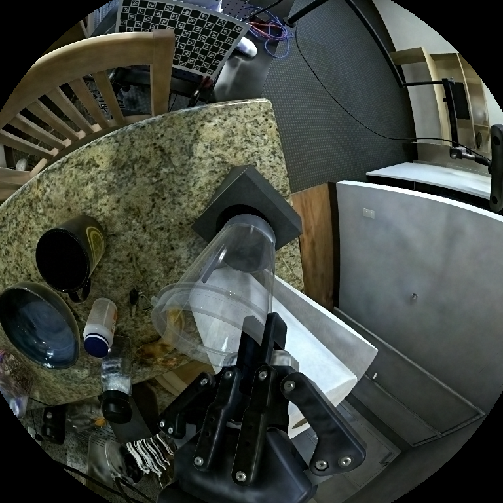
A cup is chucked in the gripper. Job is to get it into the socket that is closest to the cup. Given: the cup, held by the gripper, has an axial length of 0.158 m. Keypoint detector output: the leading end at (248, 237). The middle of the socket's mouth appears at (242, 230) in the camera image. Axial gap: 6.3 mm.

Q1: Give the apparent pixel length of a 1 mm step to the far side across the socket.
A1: 0.6
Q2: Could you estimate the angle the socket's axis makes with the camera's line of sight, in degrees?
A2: 33
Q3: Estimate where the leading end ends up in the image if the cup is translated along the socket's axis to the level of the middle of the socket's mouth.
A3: (249, 235)
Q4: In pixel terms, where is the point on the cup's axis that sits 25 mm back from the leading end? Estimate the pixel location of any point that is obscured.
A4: (244, 248)
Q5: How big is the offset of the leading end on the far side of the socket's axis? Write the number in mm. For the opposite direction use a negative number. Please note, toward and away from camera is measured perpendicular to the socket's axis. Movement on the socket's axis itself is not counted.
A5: 4
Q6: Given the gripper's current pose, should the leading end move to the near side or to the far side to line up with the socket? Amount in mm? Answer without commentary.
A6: 4 mm to the near side
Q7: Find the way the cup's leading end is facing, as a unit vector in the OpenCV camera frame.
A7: [0.19, -0.58, 0.79]
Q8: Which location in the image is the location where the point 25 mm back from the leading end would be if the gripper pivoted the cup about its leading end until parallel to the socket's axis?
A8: (244, 248)
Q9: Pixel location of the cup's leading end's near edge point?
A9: (257, 215)
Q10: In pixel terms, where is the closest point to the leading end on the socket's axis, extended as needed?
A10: (241, 232)
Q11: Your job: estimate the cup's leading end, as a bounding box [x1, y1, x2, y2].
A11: [223, 213, 275, 259]
